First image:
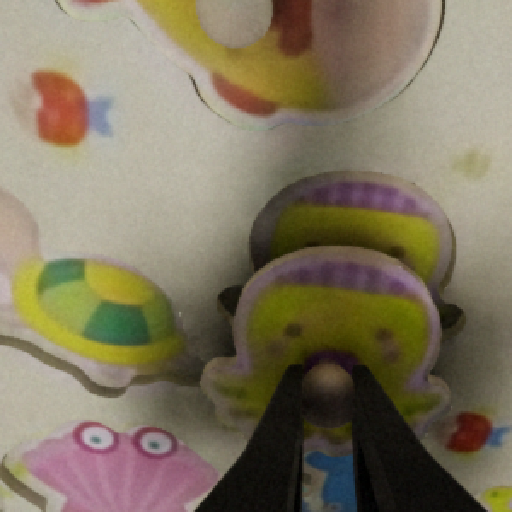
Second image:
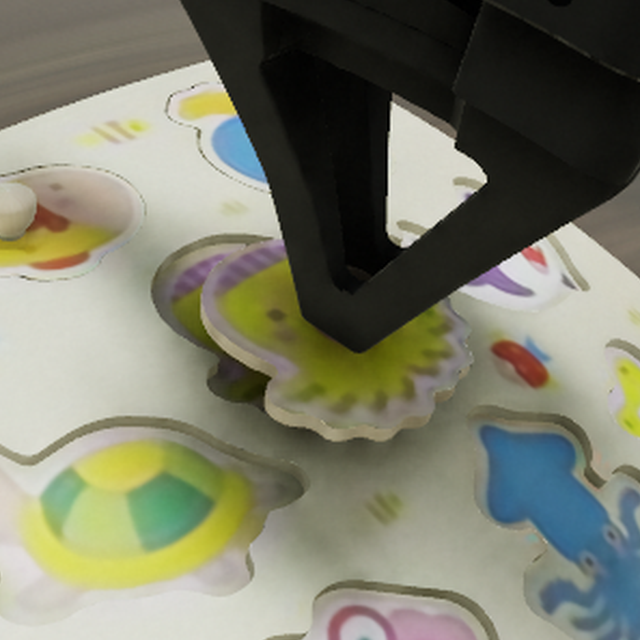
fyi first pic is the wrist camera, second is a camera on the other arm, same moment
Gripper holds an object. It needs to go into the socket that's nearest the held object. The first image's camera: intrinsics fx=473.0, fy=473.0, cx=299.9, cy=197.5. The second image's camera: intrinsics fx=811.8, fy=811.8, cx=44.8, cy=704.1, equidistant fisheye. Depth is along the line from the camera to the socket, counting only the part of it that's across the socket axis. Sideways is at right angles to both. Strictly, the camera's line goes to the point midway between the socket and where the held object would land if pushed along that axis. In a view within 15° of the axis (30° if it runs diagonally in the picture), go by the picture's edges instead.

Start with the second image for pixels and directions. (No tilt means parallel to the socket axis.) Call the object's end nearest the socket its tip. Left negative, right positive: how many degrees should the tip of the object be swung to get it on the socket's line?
-4°
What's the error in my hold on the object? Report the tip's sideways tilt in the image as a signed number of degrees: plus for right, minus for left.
4°
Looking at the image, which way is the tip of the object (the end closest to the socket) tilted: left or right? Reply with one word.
right
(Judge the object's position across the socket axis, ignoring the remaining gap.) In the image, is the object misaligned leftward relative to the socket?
No
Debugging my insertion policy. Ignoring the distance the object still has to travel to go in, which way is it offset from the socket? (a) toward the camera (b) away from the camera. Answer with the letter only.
a
